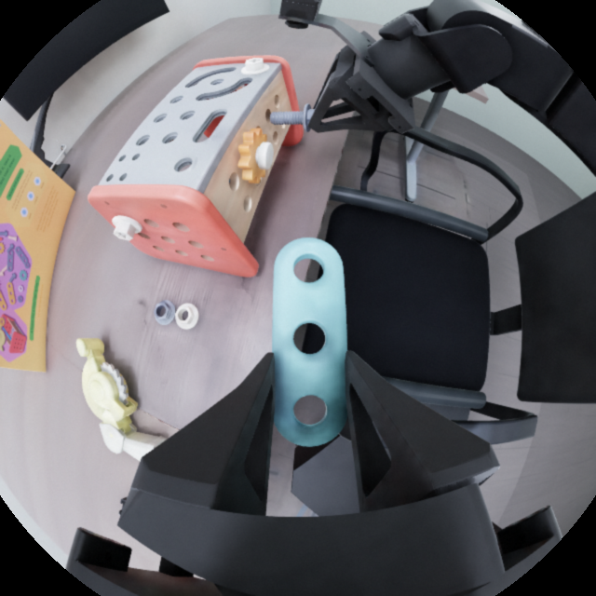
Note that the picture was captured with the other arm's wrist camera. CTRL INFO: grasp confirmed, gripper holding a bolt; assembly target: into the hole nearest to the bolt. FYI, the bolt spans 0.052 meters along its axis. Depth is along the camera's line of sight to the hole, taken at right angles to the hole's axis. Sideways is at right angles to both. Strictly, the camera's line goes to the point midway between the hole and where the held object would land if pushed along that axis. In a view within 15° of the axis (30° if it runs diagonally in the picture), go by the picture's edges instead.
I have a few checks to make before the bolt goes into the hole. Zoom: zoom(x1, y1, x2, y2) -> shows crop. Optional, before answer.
zoom(230, 70, 330, 170)
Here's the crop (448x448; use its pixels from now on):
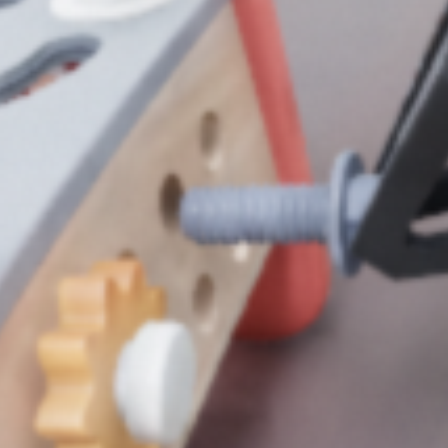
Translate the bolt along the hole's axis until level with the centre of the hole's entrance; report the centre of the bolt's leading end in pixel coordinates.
[170, 215]
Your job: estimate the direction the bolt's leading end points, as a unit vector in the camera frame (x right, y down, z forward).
[-0.97, -0.17, 0.18]
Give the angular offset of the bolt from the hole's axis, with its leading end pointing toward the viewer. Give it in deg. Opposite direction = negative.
+2
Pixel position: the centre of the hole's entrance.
[173, 205]
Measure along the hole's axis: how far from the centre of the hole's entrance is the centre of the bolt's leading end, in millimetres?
4.8 mm
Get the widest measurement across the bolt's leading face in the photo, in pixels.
53 px
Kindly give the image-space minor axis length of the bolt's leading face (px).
20 px
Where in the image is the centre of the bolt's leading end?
[188, 214]
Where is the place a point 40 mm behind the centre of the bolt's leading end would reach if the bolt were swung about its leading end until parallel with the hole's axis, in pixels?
[348, 208]
